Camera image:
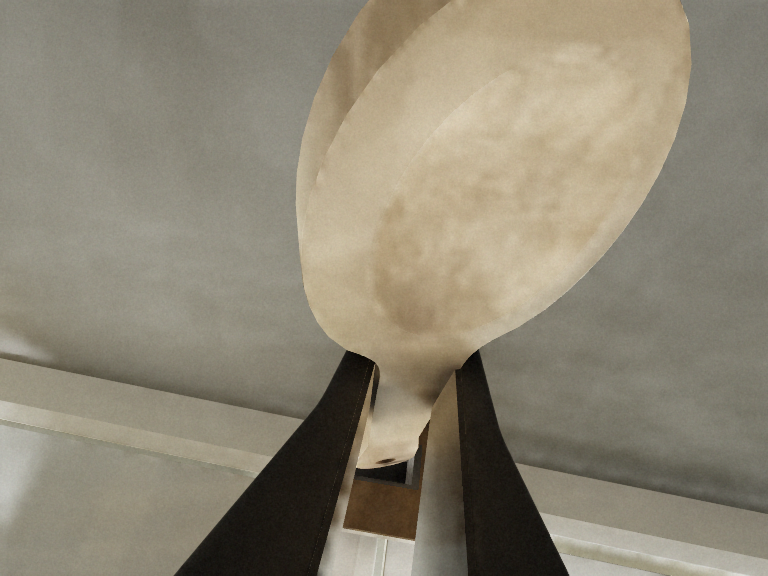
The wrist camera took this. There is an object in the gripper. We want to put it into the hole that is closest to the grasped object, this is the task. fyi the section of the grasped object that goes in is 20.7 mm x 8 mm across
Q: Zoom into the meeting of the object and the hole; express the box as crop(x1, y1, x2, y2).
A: crop(310, 380, 450, 520)
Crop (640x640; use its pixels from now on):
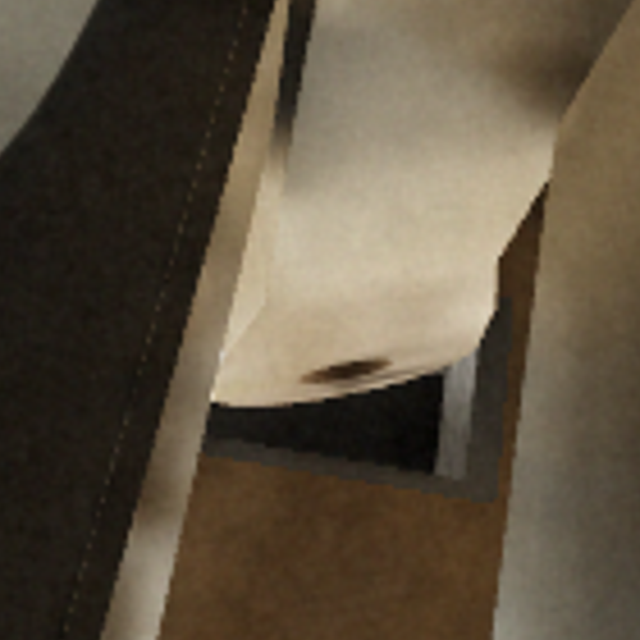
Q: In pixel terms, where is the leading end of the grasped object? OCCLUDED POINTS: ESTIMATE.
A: [327, 344]
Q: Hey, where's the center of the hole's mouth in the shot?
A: [322, 367]
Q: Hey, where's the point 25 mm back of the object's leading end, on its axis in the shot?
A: [350, 271]
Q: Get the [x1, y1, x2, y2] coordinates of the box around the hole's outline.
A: [157, 261, 481, 479]
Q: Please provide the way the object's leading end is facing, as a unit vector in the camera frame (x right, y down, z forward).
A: [-0.07, 0.56, 0.83]
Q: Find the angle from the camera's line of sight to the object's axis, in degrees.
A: 11.4
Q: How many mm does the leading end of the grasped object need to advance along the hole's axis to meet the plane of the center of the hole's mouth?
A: Hard to tell from nearly end-on: about 0 to 16 mm. A look from the side would help.
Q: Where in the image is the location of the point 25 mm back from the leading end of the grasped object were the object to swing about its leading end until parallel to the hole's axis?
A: [344, 272]
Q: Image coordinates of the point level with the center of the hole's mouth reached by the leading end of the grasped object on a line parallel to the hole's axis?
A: [321, 369]
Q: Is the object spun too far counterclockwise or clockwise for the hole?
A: Counterclockwise
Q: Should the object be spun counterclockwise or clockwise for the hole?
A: Clockwise
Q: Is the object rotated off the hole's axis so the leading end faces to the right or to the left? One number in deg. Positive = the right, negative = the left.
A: -1.0
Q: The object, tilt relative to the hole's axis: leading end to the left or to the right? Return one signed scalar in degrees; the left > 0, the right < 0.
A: +1.0
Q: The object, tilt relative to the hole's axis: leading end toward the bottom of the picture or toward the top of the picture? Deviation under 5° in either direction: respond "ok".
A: ok
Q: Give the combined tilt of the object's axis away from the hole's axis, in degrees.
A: 1.0
